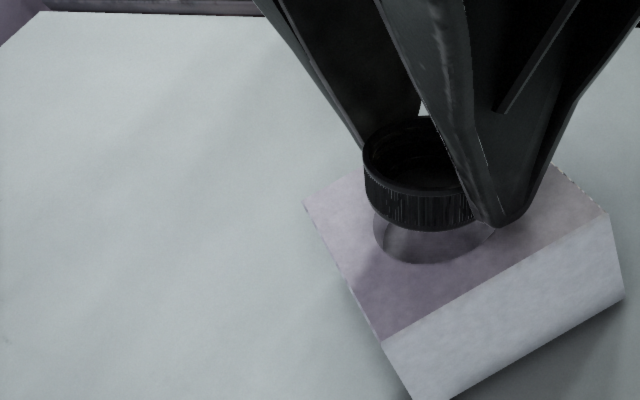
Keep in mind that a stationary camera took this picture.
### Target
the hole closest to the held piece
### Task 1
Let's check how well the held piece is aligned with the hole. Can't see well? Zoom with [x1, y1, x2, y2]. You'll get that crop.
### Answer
[320, 60, 580, 320]
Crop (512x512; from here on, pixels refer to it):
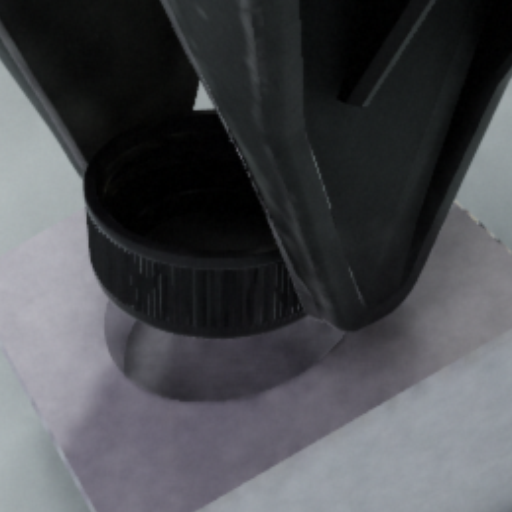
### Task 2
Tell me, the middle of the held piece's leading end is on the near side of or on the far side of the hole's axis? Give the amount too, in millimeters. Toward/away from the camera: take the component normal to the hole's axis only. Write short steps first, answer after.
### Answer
Lower end at [216, 266], hole at [231, 295]
Gap along the axis ≈ 5.5 mm
Pushed straight in, it lands at [229, 297]
Its miss has a component of 0.7 px to the near side
Scale that way ≈ 5.86 px/mm
Offset = 0.7 / 5.86 = 0.1 mm
Answer: Near side, 0.1 mm
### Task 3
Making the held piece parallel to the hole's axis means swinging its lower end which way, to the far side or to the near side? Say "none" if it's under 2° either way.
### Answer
Far side
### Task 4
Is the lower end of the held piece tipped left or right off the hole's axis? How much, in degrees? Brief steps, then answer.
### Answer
Lower end at [216, 266]
10 mm back along its center line: [217, 196]
If it were straight, that would be at [191, 207]
The difference has a component of 27.9 px right
At about 8.91 px/mm, that's 27.9 / 8.91 = 3.1 mm
Its top leans asin(3.1 / 10) = 18° that way, so its lower end points left
Answer: Left, 18°
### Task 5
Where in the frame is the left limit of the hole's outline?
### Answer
[107, 347]
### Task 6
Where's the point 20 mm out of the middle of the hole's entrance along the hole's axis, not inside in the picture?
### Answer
[180, 177]
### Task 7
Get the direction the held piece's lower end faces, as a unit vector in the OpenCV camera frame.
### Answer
[0.08, 0.79, 0.60]
